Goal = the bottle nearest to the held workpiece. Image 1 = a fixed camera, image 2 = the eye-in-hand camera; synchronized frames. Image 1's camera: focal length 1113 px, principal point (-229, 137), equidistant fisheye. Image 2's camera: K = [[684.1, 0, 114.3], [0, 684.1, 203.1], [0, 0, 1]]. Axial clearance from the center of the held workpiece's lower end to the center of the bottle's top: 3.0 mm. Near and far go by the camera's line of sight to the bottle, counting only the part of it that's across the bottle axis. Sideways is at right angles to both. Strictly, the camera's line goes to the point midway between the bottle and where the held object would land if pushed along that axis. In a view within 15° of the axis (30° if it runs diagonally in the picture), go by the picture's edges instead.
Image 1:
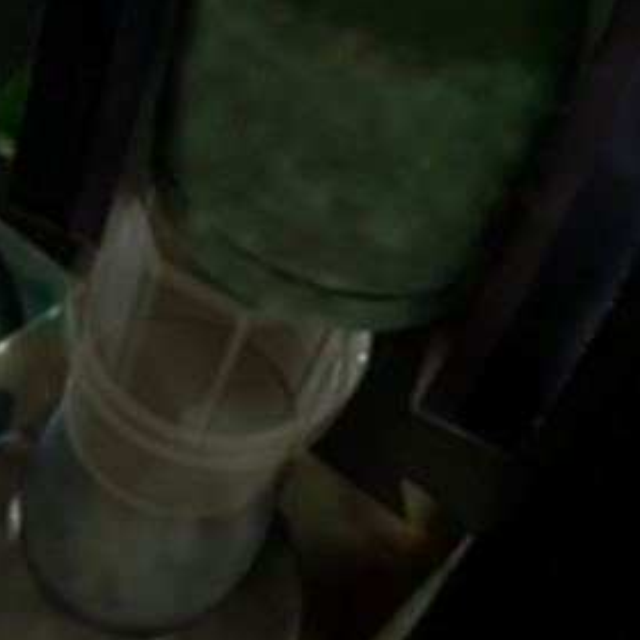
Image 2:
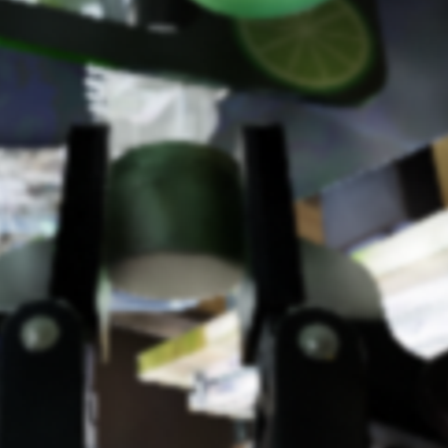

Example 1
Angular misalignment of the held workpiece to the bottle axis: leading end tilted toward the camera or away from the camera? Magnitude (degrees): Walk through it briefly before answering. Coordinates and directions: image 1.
If it were straight, the held workpiece would be seen about 48° from end-on
It's seen about 48° from end-on
Its tail end leans 48 - 48 = 0°
=> 0°
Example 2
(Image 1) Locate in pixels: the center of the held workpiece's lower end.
(325, 184)
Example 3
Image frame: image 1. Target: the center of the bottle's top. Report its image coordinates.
(257, 208)
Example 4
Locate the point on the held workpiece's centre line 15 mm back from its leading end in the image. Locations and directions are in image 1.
(387, 5)
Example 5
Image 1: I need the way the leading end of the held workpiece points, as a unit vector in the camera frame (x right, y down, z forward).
[0.08, 0.72, 0.69]
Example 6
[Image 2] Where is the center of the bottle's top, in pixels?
(154, 167)
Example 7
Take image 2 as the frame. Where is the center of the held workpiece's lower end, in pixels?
(174, 176)
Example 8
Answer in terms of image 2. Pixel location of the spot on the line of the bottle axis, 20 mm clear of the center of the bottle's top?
(152, 265)
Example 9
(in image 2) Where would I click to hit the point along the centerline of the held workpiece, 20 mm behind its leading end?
(174, 278)
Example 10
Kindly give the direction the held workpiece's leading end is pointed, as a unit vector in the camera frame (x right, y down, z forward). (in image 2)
[0.05, -0.89, 0.46]
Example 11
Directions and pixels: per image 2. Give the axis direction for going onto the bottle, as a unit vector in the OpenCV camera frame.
[0.05, -0.88, 0.46]
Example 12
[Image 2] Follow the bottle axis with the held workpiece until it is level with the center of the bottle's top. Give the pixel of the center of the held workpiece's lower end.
(175, 162)
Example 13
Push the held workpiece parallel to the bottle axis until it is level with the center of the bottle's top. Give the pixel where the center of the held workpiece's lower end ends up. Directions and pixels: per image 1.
(313, 214)
